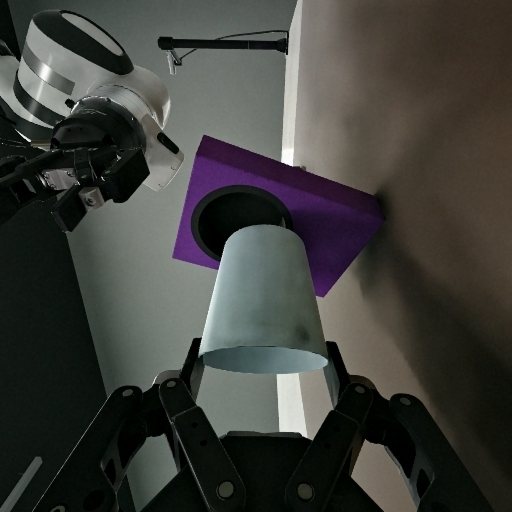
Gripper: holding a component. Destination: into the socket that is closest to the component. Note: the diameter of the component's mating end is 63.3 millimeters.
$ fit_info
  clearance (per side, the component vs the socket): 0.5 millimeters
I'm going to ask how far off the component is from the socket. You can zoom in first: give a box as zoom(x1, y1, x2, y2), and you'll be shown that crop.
zoom(140, 180, 440, 480)
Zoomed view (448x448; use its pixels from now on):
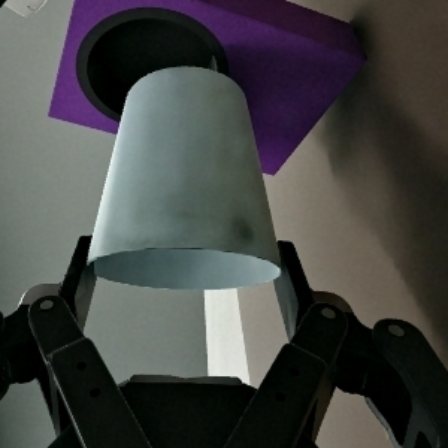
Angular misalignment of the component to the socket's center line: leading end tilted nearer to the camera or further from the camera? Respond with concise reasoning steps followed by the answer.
If it were straight, the component would be seen about 40° from end-on
It's seen about 57° from end-on
Its tail end leans 57 - 40 = 17° further from the camera, so its leading end points nearer to the camera
Answer: Nearer
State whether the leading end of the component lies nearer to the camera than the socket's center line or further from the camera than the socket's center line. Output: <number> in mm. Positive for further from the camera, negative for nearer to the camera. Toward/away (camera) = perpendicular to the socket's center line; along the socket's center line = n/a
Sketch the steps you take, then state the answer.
Leading end at [186, 97], socket at [152, 75]
Gap along the axis ≈ 8.1 mm
Pushed straight in, it lands at [186, 86]
Its miss has a component of 9.6 px further from the camera
Scale that way ≈ 1.58 px/mm
Offset = 9.6 / 1.58 = 6.1 mm
Answer: 6.1
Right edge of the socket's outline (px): [217, 78]
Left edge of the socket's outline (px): [87, 73]
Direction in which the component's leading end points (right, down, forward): [0.03, -0.85, 0.52]
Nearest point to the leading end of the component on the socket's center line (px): [151, 86]
